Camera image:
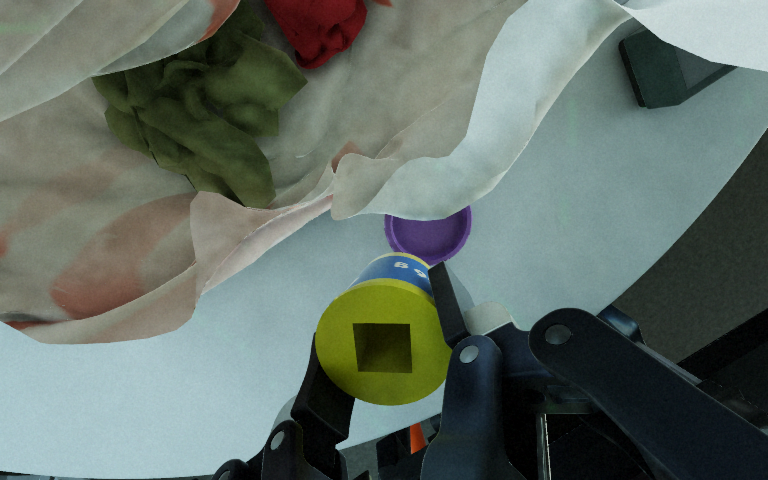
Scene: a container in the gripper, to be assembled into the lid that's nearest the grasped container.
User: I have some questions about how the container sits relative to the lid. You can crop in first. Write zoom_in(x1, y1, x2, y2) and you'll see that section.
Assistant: zoom_in(220, 130, 510, 420)
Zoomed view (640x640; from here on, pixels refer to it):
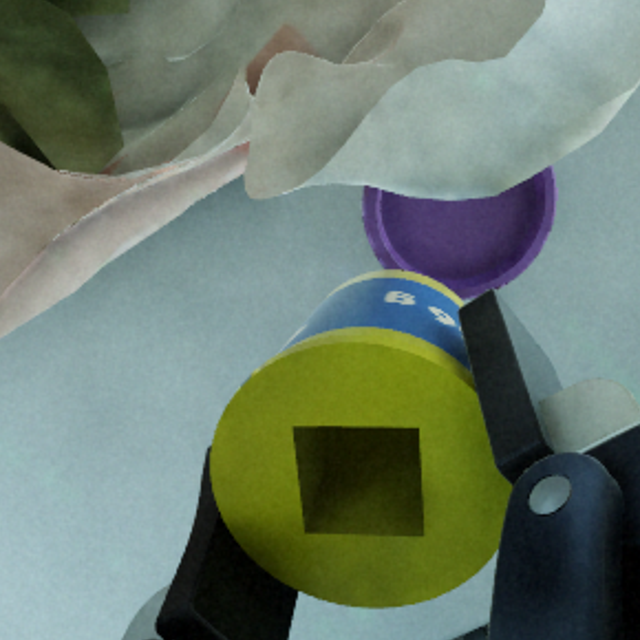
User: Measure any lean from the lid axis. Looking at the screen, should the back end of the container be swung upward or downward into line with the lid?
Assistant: upward
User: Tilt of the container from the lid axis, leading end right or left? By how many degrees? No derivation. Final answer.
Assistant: Right, 12 degrees
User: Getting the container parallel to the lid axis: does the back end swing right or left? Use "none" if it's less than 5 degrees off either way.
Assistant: Right
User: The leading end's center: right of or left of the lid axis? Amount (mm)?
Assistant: Left, 21.5 mm
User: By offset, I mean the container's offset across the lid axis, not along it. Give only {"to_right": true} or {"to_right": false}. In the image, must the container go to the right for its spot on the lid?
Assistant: {"to_right": true}
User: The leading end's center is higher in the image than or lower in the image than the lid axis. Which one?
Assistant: Lower
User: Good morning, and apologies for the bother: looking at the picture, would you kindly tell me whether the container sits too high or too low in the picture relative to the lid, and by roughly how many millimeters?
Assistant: Too low, by 25.2 mm
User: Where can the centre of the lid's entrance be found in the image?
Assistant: (461, 205)
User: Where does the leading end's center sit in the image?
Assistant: (393, 350)
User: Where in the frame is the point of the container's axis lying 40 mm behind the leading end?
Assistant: (372, 463)
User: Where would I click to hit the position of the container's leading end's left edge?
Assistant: (306, 344)
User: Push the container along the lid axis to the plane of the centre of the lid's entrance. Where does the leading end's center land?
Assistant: (377, 301)
